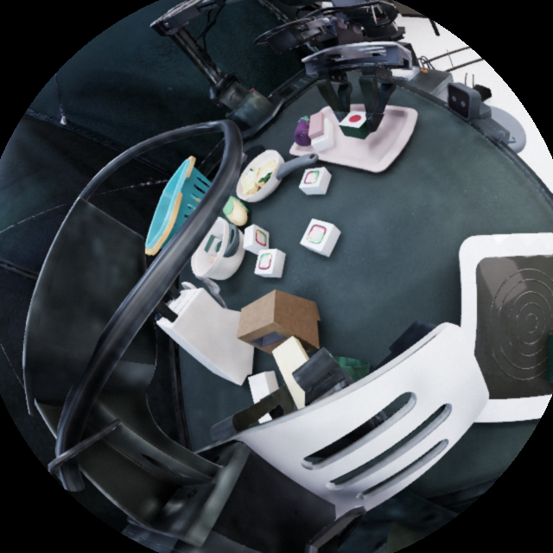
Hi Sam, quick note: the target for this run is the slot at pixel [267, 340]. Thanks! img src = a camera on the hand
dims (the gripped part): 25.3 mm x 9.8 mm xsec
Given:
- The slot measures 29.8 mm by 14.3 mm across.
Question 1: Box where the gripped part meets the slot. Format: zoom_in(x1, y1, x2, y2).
zoom_in(220, 290, 340, 410)
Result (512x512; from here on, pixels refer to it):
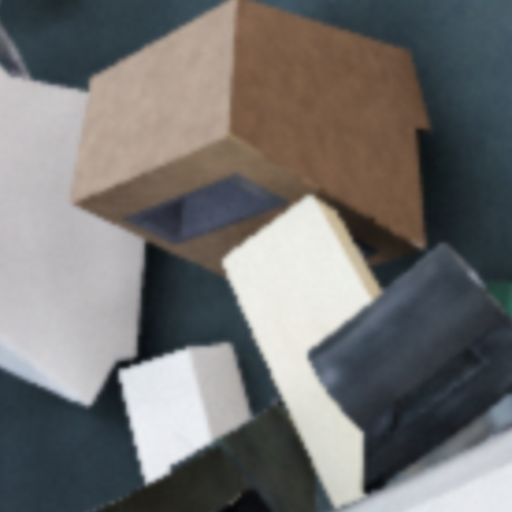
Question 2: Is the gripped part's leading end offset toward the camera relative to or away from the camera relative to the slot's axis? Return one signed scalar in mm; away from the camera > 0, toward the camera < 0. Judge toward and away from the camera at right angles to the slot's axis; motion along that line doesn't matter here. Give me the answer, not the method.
-6.5
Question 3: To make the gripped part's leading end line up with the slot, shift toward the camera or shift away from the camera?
away
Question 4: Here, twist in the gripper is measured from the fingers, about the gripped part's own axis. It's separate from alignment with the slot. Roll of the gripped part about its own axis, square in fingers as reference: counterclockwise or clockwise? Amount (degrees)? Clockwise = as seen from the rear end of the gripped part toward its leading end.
0 degrees
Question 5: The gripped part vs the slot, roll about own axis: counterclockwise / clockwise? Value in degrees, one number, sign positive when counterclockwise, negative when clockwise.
-8
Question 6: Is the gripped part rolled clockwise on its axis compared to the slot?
yes
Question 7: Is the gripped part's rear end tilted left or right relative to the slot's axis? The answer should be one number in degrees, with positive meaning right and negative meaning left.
22
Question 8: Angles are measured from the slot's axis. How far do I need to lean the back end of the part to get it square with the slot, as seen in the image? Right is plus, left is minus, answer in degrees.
-22°
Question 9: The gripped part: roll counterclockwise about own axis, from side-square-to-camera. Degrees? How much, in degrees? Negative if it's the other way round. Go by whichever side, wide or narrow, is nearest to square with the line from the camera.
20
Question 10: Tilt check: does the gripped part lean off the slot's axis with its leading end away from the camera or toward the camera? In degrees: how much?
away, 11 degrees
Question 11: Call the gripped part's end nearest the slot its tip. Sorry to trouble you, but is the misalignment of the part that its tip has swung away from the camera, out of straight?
Yes
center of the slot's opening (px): [203, 212]
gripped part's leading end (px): [277, 233]
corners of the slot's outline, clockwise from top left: [136, 217], [230, 180], [274, 205], [180, 239]
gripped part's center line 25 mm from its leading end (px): [323, 324]
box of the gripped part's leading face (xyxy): [220, 192, 333, 271]
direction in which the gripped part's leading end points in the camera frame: [-0.34, -0.54, 0.77]
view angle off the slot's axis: 63 degrees
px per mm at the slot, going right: 4.4
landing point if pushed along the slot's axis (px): [278, 202]
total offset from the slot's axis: 17.8 mm
